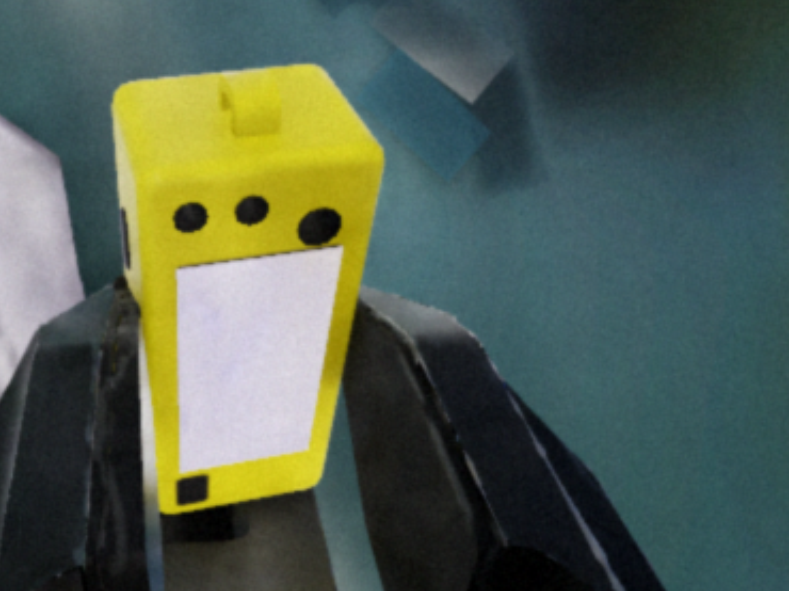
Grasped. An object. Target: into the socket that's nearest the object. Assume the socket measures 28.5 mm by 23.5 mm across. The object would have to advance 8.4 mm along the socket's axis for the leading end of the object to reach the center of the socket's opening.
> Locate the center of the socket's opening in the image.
[157, 484]
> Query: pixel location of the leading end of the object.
[224, 451]
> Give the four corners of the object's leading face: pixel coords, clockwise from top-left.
[136, 416], [282, 392], [320, 490], [158, 520]
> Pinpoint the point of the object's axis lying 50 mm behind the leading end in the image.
[237, 193]
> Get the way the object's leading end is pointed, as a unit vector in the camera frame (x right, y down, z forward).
[0.00, 0.73, 0.68]
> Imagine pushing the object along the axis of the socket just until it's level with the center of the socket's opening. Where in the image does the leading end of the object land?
[223, 486]
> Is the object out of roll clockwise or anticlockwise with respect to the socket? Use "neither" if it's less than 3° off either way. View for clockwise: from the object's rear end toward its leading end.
Anticlockwise
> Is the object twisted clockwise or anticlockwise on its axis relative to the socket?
Anticlockwise
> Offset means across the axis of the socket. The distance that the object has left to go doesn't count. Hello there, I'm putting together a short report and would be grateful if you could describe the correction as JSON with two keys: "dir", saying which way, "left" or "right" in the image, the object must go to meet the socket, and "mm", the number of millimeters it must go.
{"dir": "left", "mm": 11.0}
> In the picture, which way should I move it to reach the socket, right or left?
left
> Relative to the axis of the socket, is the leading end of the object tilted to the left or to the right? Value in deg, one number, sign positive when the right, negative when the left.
0
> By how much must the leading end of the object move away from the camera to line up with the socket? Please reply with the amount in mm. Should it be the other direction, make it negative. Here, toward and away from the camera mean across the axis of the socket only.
0.4
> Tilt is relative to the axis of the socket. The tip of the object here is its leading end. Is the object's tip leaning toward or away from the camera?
It's leaning away from the camera.
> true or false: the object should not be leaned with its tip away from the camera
true
